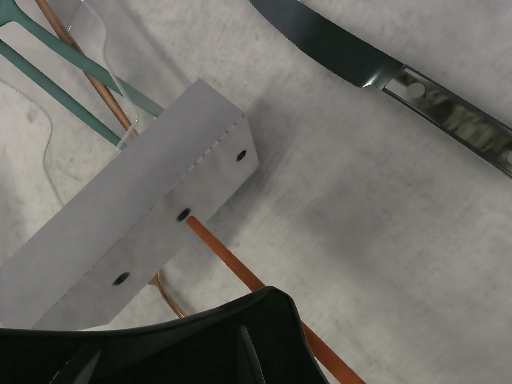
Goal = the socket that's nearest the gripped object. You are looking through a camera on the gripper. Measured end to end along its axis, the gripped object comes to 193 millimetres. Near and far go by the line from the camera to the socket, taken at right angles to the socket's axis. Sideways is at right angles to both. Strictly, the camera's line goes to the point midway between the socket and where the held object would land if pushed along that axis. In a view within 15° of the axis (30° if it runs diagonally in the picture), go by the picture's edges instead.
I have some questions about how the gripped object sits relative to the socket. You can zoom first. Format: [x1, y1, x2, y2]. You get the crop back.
[150, 180, 250, 280]
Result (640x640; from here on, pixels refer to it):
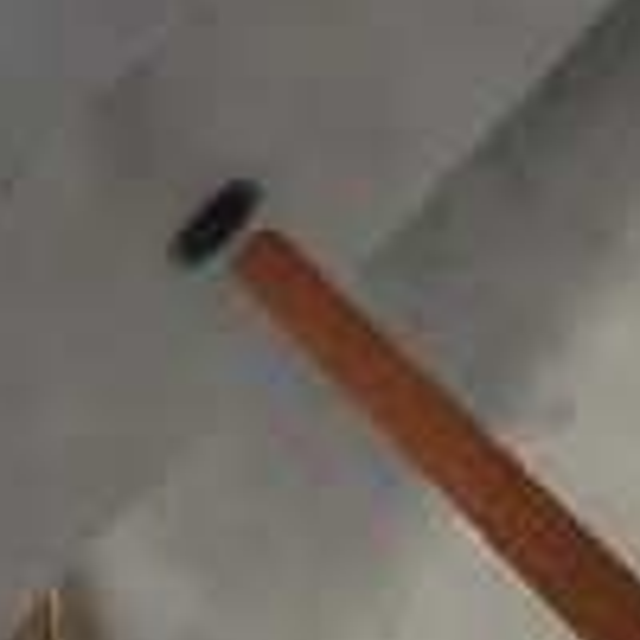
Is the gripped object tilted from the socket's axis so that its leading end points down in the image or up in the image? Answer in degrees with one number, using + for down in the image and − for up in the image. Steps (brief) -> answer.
Leading end at [251, 247]
30 mm back along its center line: [532, 529]
If it were straight, that would be at [535, 527]
The difference has a component of 3.9 px down in the image
At about 14.59 px/mm, that's 3.9 / 14.59 = 0.3 mm
Its rear end leans asin(0.3 / 30) = 1° that way, so its leading end points up in the image
Answer: -1
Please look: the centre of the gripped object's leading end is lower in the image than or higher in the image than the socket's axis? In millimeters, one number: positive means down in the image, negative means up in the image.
-0.6
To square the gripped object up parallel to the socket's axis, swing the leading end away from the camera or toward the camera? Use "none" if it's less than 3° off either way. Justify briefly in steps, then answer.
If it were straight, the gripped object would be seen about 68° from end-on
It's seen about 67° from end-on
Its rear end leans 68 - 67 = 1° toward the camera, so its leading end points away from the camera
Answer: none
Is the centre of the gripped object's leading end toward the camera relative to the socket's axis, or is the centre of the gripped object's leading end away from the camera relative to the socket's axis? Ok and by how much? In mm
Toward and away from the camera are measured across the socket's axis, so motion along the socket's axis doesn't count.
toward, 2.6 mm
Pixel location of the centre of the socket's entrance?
[215, 224]
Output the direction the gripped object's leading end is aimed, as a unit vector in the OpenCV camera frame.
[-0.72, -0.63, 0.29]
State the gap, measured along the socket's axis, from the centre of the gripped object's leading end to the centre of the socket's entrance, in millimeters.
4.4 mm
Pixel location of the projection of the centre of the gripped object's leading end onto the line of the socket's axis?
[254, 262]
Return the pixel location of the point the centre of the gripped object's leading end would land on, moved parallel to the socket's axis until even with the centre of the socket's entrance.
[212, 209]
